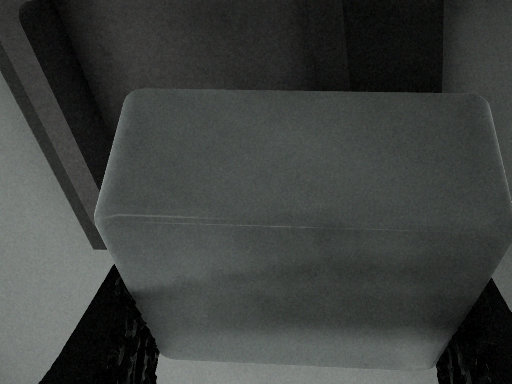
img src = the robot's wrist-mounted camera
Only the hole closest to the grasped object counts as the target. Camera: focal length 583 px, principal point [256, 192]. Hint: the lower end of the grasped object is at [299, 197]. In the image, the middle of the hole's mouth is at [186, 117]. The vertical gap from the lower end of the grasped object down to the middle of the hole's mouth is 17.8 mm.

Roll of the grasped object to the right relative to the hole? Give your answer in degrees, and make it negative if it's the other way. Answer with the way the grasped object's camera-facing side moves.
10
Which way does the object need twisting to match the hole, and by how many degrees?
Counterclockwise, 10°
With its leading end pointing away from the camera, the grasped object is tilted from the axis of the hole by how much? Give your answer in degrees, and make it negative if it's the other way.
-11
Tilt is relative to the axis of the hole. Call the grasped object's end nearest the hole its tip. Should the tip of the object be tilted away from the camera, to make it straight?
Yes
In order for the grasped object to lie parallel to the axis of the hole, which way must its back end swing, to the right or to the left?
left
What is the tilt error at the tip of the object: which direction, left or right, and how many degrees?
Left, 10°
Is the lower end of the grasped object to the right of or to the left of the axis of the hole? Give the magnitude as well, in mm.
right, 28 mm
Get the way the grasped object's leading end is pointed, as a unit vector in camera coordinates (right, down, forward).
[0.06, -0.82, 0.57]
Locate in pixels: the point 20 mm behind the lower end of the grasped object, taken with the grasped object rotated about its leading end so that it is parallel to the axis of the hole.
[285, 273]
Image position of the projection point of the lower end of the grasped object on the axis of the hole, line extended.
[162, 167]
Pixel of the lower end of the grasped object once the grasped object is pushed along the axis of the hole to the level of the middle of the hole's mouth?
[309, 144]
